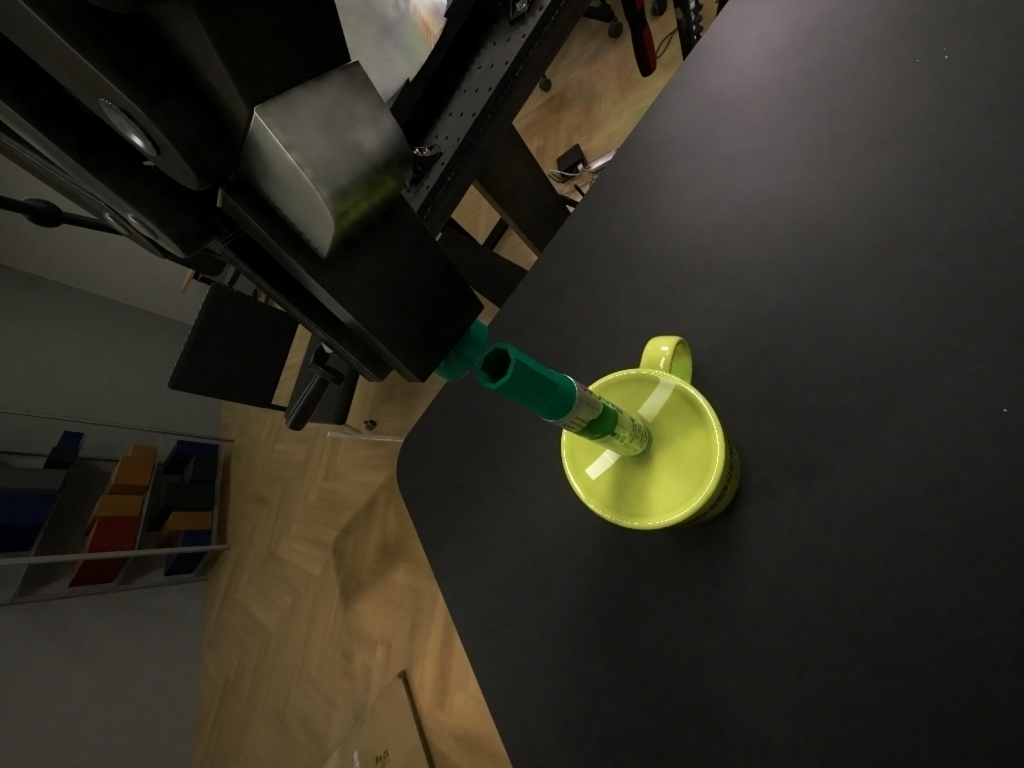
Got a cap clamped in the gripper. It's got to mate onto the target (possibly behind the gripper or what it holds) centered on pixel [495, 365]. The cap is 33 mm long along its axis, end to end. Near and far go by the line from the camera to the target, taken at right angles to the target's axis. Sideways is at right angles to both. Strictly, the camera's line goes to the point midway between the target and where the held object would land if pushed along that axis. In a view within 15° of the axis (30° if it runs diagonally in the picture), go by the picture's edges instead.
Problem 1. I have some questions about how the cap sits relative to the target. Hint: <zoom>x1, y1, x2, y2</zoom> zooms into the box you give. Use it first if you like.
<zoom>420, 290, 540, 410</zoom>
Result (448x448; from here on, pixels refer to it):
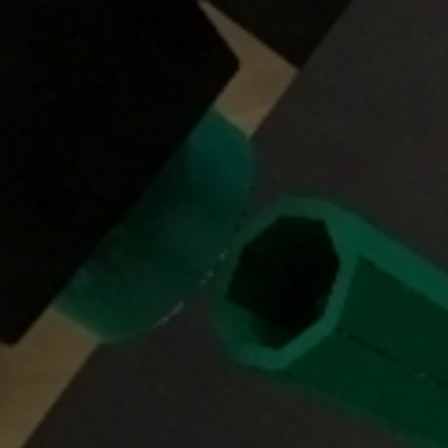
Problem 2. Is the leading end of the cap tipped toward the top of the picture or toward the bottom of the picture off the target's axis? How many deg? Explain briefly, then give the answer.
Leading end at (162, 233)
10 mm back along its center line: (45, 148)
If it were straight, that would be at (47, 173)
The difference has a component of 20.9 px toward the top of the picture
At about 16.19 px/mm, that's 20.9 / 16.19 = 1.3 mm
Its tail end leans asin(1.3 / 10) = 7° that way, so its leading end points toward the bottom of the picture
Final answer: 7° down
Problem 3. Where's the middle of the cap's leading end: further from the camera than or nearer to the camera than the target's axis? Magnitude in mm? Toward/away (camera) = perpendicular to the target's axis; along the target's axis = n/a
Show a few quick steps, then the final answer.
Leading end at (162, 233), target at (281, 281)
Gap along the axis ≈ 6.6 mm
Pushed straight on, it lands at (226, 266)
Its miss has a component of 55.2 px further from the camera
Scale that way ≈ 9.89 px/mm
Offset = 55.2 / 9.89 = 5.6 mm
Final answer: 5.6 mm further
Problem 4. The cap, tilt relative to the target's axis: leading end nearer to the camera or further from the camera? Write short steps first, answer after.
If it were straight, the cap would be seen about 51° from end-on
It's seen about 62° from end-on
Its tail end leans 62 - 51 = 11° further from the camera, so its leading end points nearer to the camera
Final answer: Nearer
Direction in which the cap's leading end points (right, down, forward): [0.64, 0.47, 0.61]
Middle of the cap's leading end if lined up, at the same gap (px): (217, 247)
